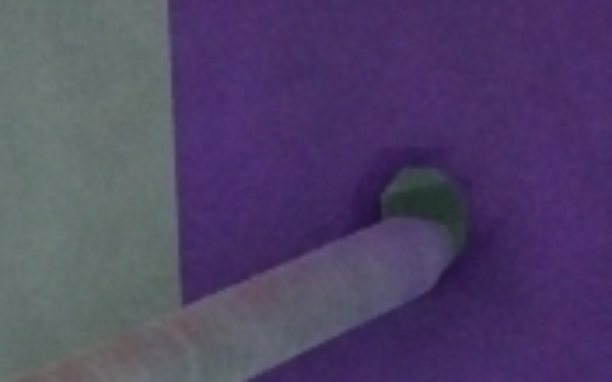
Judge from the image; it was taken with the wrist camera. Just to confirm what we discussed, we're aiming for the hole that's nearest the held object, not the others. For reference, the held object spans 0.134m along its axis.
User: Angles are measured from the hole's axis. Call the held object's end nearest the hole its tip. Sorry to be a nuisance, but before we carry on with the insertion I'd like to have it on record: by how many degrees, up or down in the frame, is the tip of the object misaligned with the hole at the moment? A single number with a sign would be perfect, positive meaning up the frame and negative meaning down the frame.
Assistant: +5.1°

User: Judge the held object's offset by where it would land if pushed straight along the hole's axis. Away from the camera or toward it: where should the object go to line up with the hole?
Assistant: Away from it

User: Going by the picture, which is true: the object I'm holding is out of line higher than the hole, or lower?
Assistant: lower
